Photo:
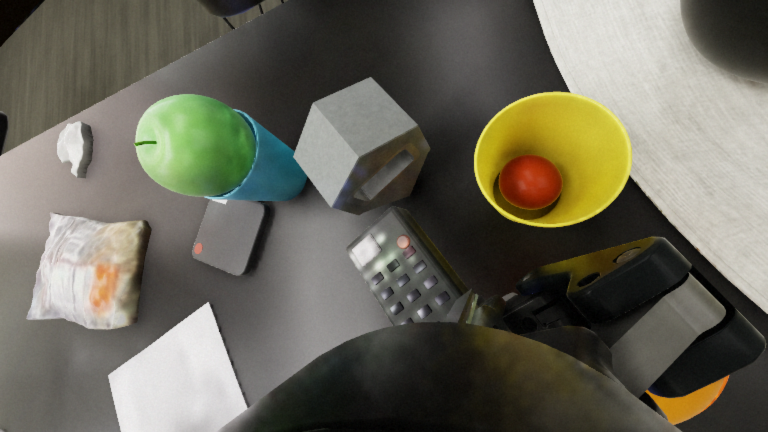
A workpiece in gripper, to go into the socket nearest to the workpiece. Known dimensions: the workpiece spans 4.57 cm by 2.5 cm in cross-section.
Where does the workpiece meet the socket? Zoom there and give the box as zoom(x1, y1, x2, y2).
zoom(230, 110, 470, 350)
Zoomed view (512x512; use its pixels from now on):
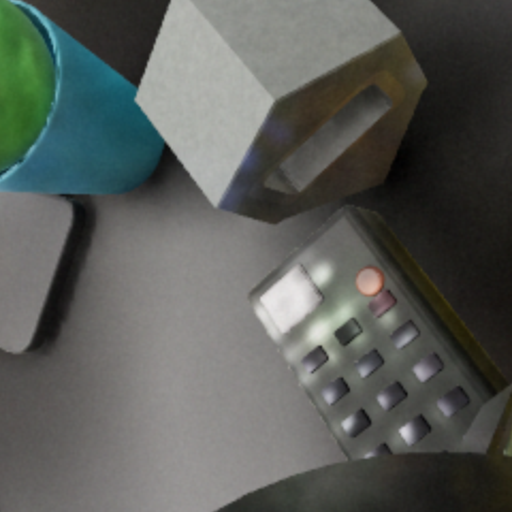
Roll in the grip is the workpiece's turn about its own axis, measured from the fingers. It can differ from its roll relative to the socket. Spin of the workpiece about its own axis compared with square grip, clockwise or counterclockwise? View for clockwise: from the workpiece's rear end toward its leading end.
Counterclockwise
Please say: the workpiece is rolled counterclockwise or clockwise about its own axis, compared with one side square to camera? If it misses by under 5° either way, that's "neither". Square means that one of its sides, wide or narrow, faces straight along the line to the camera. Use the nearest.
Counterclockwise
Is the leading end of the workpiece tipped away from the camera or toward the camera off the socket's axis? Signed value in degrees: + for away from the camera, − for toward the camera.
6
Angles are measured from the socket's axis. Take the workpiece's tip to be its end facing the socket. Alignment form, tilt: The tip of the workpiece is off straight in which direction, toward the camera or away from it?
The tip is off straight by 6° away from the camera.
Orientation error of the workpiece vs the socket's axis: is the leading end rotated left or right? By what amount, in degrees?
Right, 3°
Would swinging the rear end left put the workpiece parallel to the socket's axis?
No
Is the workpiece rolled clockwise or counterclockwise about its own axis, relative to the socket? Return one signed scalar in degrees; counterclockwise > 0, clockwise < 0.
5
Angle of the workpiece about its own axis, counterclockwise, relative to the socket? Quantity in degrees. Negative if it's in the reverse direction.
5
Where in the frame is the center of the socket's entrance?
[330, 142]
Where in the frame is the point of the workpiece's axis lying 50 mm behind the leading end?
[403, 385]
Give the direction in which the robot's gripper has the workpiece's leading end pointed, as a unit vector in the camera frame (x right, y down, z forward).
[-0.54, -0.74, 0.40]
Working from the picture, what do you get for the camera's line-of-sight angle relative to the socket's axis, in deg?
67°
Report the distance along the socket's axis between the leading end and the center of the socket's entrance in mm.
25.3 mm
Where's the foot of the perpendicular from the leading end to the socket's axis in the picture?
[378, 198]
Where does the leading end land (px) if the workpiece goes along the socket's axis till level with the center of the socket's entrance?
[264, 192]
